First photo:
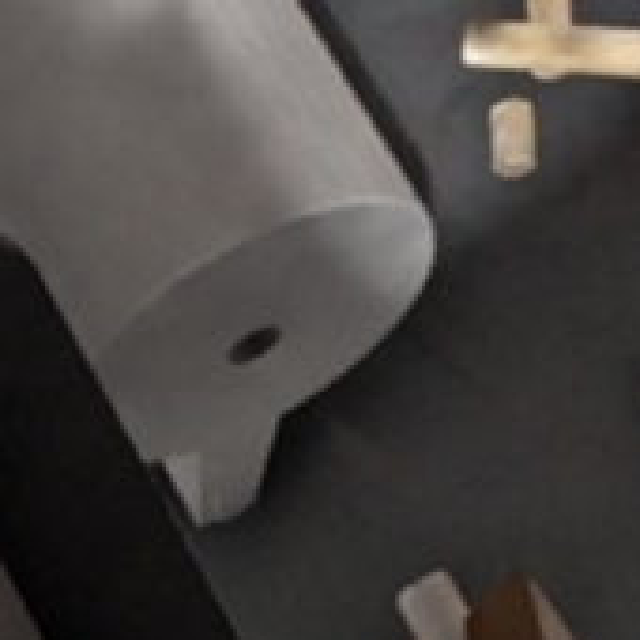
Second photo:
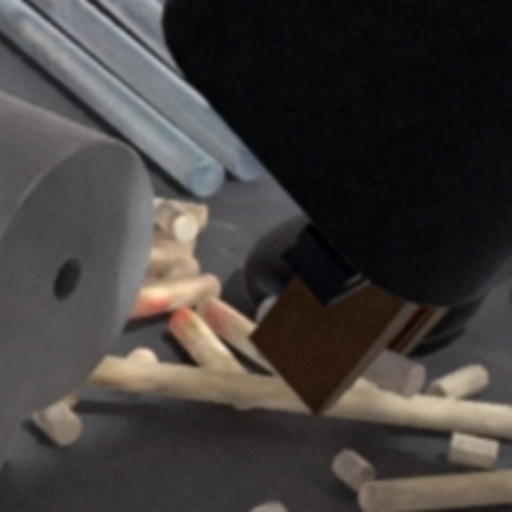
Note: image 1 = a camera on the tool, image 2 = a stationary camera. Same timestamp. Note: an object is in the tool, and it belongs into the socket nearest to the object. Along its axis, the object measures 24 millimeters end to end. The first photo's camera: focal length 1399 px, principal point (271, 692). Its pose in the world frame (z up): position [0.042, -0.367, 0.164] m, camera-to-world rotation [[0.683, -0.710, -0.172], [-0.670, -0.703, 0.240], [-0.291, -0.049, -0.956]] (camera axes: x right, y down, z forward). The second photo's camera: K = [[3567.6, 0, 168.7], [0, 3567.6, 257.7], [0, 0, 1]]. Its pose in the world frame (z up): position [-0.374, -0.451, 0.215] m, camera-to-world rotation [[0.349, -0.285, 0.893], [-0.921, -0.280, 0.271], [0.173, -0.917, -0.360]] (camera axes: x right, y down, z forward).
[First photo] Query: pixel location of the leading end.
(420, 585)

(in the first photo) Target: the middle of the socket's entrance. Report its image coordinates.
(254, 345)

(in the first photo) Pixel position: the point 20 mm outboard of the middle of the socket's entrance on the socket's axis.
(357, 524)

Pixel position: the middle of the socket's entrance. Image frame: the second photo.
(67, 279)

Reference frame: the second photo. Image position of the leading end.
(266, 312)

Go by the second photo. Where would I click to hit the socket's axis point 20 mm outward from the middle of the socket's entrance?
(188, 332)

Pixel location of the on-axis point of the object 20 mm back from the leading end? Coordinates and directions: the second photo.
(392, 372)

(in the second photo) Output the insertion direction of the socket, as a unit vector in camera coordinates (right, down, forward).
[-0.80, -0.34, 0.49]

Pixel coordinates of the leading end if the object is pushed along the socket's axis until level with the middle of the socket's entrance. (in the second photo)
(87, 234)

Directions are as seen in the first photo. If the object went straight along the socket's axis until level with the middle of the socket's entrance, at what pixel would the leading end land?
(261, 309)

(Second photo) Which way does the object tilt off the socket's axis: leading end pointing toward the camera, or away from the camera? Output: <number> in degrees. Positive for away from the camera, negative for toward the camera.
1

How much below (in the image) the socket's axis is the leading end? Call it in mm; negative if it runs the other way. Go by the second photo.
-6.5

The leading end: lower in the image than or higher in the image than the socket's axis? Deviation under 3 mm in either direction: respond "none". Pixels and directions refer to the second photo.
Higher

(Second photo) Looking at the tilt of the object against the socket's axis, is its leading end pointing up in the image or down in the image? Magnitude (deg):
Up, 2°
